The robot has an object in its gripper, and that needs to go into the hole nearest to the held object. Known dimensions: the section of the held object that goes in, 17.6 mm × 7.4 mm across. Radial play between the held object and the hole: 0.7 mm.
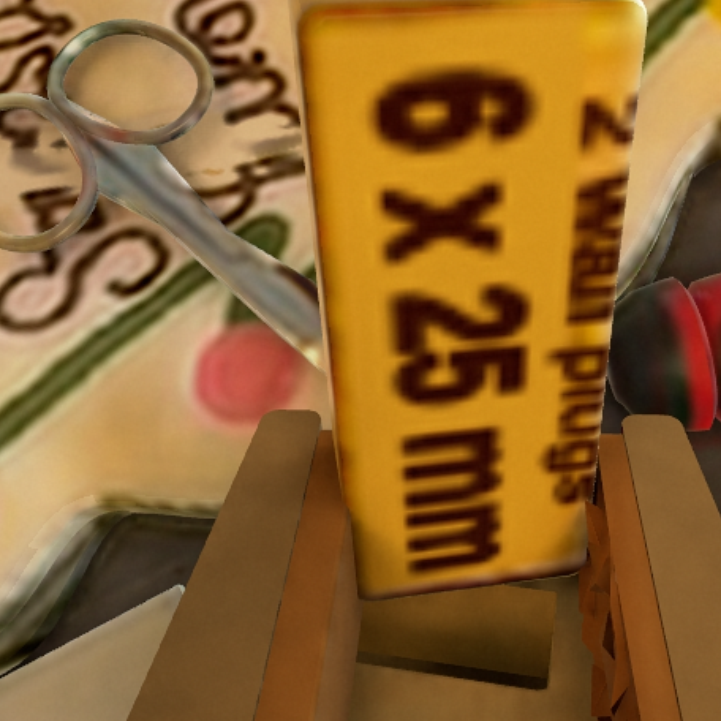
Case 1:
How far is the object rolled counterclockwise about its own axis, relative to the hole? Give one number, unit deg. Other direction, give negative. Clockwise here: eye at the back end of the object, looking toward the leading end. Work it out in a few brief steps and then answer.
Across its leading end, its midline runs from (345, 571) to (573, 542)
Matched to the hole, that would run from (349, 541) to (577, 572)
So it's rolled about 20° counterclockwise
So: +20

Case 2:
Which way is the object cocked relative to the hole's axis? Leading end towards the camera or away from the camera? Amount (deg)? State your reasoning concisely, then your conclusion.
Leading end at (462, 556)
30 mm back along its center line: (468, 193)
If it were straight, that would be at (466, 195)
The difference has a component of 1.7 px away from the camera
At about 7.88 px/mm, that's 1.7 / 7.88 = 0.2 mm
Its back end leans asin(0.2 / 30) = 0° that way
So: 0 degrees

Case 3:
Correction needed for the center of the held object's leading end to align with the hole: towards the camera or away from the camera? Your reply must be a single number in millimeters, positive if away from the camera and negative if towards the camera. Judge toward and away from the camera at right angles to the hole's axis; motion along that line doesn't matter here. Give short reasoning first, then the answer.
Leading end at (462, 556), hole at (427, 621)
Gap along the axis ≈ 3.2 mm
Pushed straight in, it lands at (461, 585)
Its miss has a component of 36.4 px away from the camera
Scale that way ≈ 10.53 px/mm
Offset = 36.4 / 10.53 = 3.5 mm
So: -3.5

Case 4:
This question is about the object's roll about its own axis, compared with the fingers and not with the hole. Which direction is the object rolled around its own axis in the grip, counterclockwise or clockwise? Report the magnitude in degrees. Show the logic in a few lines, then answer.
Across its leading end, its midline runs from (345, 571) to (573, 542)
Square in the fingers, that would run from (346, 554) to (577, 558)
So it's rolled about 11° counterclockwise
So: Counterclockwise, 11 degrees

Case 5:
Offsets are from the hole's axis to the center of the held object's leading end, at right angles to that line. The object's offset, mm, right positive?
2.6 mm

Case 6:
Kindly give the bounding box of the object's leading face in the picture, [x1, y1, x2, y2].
[342, 508, 587, 611]

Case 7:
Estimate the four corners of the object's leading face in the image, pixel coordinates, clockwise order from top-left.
(342, 536), (561, 508), (587, 578), (349, 611)

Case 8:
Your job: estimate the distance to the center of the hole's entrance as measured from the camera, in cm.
7.1 cm

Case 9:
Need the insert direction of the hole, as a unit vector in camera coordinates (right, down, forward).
[-0.01, 0.80, 0.59]
